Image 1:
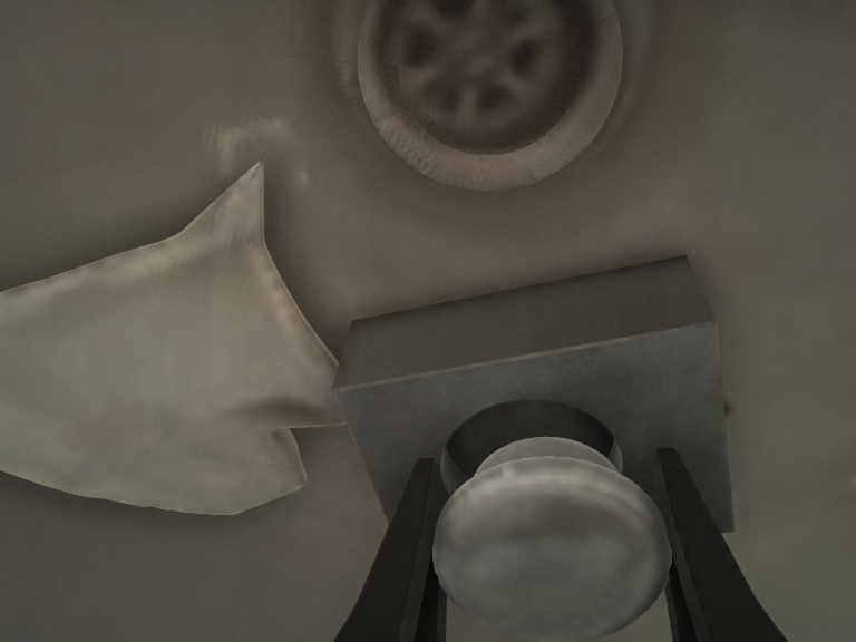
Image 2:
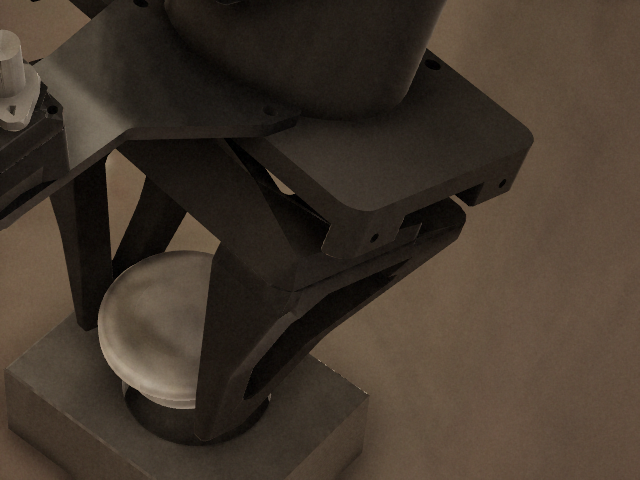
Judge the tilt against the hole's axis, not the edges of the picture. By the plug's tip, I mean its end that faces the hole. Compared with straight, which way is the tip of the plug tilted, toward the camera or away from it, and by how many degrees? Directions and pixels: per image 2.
Away from the camera, 3°

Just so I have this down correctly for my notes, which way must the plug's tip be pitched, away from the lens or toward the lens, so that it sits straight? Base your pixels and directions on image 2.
Toward

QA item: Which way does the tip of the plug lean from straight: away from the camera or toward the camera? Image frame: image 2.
The tip leans 3° away from the camera.

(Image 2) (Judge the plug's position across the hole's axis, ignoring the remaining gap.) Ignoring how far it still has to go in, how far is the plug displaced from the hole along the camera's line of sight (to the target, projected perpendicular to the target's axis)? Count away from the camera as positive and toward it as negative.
+1.0 mm

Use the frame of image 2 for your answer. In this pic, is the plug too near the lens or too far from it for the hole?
Too far

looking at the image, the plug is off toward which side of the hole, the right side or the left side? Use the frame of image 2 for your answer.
the left side

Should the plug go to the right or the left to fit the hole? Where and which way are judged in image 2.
It should go to the right.

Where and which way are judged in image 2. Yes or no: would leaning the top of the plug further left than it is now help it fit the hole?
no

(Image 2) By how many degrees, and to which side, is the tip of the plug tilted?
2° to the right
